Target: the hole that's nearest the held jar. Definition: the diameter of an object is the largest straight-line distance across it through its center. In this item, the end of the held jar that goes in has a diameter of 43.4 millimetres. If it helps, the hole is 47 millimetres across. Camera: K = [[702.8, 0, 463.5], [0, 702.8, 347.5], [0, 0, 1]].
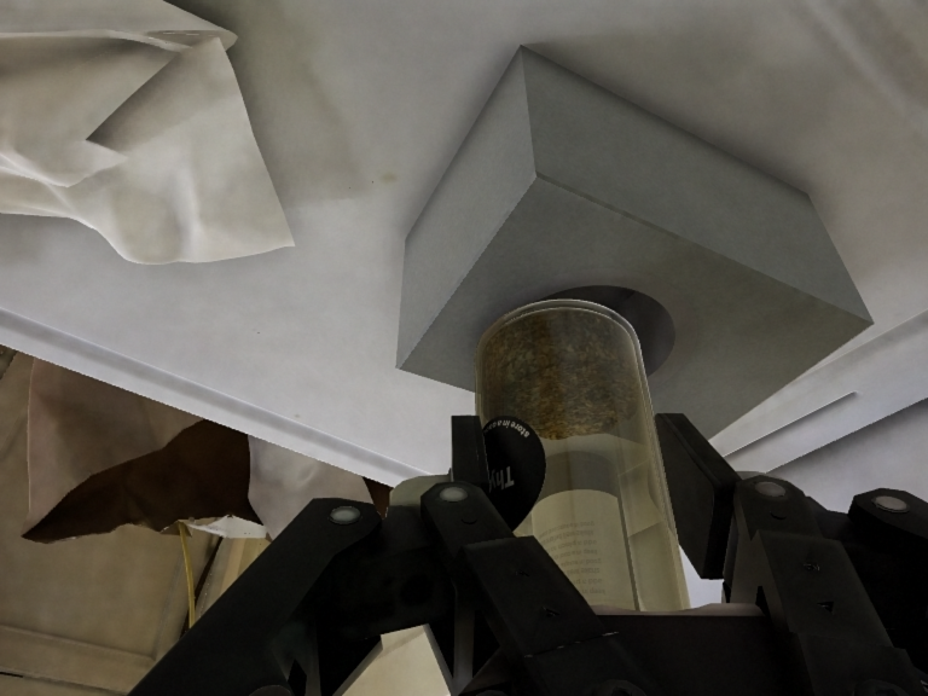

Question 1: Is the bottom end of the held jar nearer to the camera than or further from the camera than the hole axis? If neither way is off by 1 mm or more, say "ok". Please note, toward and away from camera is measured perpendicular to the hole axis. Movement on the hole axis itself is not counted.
Nearer
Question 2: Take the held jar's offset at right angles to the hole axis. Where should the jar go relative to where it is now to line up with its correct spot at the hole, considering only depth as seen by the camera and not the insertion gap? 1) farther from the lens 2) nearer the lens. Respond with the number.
1
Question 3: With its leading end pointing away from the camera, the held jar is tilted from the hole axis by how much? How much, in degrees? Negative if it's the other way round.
-4
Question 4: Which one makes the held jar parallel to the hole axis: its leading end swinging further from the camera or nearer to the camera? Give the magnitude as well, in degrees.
4 degrees further
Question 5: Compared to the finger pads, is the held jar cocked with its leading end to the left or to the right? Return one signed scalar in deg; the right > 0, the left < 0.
1
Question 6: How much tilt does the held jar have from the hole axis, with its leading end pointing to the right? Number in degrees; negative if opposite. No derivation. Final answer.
0
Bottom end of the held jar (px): x=554, y=343
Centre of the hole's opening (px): x=587, y=346
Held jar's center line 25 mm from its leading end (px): x=563, y=424
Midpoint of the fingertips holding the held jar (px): x=562, y=448
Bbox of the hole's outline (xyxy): [501, 285, 674, 397]
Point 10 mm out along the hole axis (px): x=591, y=375
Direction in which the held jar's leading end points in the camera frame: [-0.01, -0.81, 0.59]
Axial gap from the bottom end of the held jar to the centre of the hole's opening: 1.5 mm
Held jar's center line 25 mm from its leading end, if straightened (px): x=563, y=420
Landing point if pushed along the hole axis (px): x=554, y=338
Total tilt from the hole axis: 4 degrees
